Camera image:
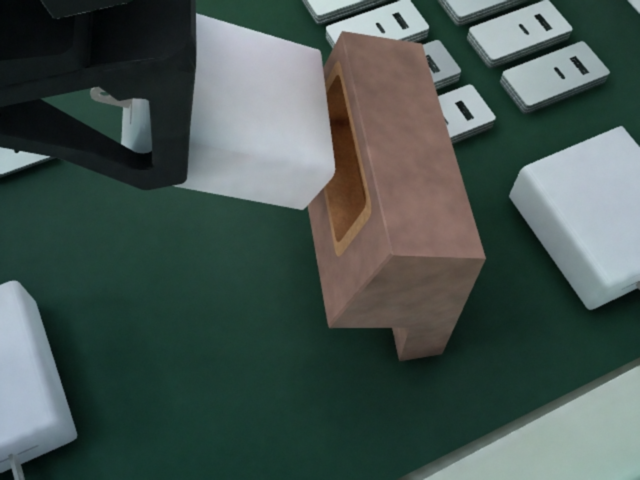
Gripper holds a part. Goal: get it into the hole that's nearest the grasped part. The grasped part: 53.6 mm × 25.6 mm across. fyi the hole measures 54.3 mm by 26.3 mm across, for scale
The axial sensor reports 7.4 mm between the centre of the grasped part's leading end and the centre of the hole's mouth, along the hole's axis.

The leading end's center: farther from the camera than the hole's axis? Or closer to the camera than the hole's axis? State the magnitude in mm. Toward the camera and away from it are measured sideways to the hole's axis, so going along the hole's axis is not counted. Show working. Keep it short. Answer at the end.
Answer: Leading end at (310, 129), hole at (337, 157)
Gap along the axis ≈ 7.4 mm
Pushed straight in, it lands at (330, 131)
Its miss has a component of 9.7 px farther from the camera
Scale that way ≈ 1.1 px/mm
Offset = 9.7 / 1.1 = 8.8 mm
=> farther, 8.8 mm
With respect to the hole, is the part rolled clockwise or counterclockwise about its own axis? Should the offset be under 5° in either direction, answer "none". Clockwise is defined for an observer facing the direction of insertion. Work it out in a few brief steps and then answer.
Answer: Across its leading end, its midline runs from (304, 69) to (318, 194)
Matched to the hole, that would run from (303, 71) to (319, 193)
So it's rolled about 2° clockwise
=> none
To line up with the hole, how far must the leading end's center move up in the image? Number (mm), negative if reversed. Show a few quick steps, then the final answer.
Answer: Leading end at (310, 129), hole at (337, 157)
Gap along the axis ≈ 7.4 mm
Pushed straight in, it lands at (330, 131)
Its miss has a component of 25.6 px up in the image
Scale that way ≈ 2.92 px/mm
Offset = 25.6 / 2.92 = 8.8 mm
=> -8.8
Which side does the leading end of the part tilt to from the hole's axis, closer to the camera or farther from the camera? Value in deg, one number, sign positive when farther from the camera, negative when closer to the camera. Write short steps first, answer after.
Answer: Leading end at (310, 129)
30 mm back along its center line: (229, 109)
If it were straight, that would be at (226, 120)
The difference has a component of 1.5 px closer to the camera
At about 0.74 px/mm, that's 1.5 / 0.74 = 2.0 mm
Its rear end leans asin(2.0 / 30) = 4° that way, so its leading end points farther from the camera
=> 4
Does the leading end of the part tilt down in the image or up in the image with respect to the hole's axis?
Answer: down
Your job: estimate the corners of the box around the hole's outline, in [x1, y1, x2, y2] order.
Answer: [313, 70, 367, 245]
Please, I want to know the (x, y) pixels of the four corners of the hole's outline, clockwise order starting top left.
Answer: (338, 70), (367, 204), (337, 245), (313, 118)
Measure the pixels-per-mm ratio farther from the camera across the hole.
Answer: 1.1
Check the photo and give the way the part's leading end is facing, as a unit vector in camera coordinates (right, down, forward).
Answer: [0.88, 0.15, 0.44]
